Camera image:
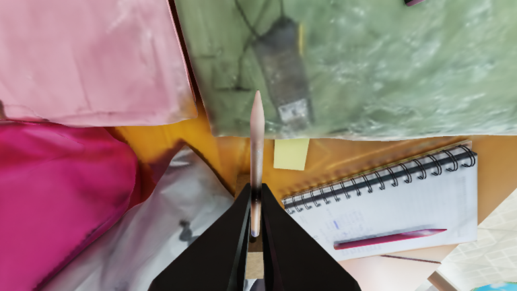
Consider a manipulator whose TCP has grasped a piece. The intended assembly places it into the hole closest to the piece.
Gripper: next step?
Tilt the piece's tail end 6.2 degrees away from the viewer, pivoting on its leading end. Move the piece 2.3 mm to the left and 2.6 mm toward the viewer. Then slide it straight in.
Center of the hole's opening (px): (252, 238)
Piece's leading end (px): (255, 233)
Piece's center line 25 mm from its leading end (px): (255, 218)
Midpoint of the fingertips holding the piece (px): (256, 189)
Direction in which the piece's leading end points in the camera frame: [-0.02, 0.81, 0.58]
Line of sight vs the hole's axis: 30.7 degrees
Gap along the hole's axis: 2.9 mm
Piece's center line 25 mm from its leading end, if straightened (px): (255, 215)
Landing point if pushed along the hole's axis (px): (255, 235)
